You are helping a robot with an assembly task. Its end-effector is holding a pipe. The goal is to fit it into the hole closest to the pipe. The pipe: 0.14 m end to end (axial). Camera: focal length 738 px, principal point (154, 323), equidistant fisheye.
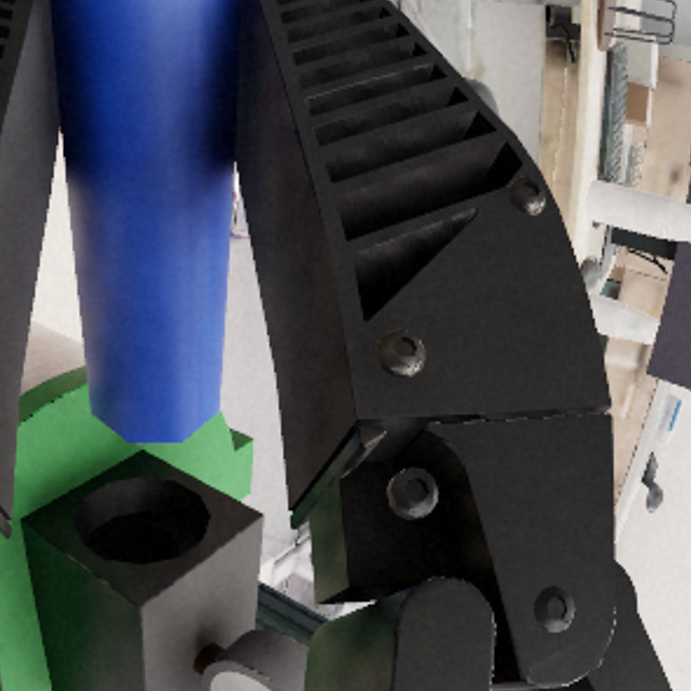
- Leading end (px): (155, 398)
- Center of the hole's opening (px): (141, 517)
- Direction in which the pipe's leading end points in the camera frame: [0.02, 0.75, 0.66]
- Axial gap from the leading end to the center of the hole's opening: 37.1 mm
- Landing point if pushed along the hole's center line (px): (158, 553)
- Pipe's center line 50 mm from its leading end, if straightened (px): (148, 112)
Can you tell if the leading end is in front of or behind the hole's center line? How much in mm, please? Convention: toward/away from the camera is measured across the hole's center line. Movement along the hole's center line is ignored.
In front, 11.6 mm
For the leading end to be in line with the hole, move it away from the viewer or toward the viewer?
Away
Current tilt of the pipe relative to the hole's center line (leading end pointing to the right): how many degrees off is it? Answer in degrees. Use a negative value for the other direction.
0
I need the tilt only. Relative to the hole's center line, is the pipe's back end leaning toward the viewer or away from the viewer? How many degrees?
Toward, 16°
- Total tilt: 16°
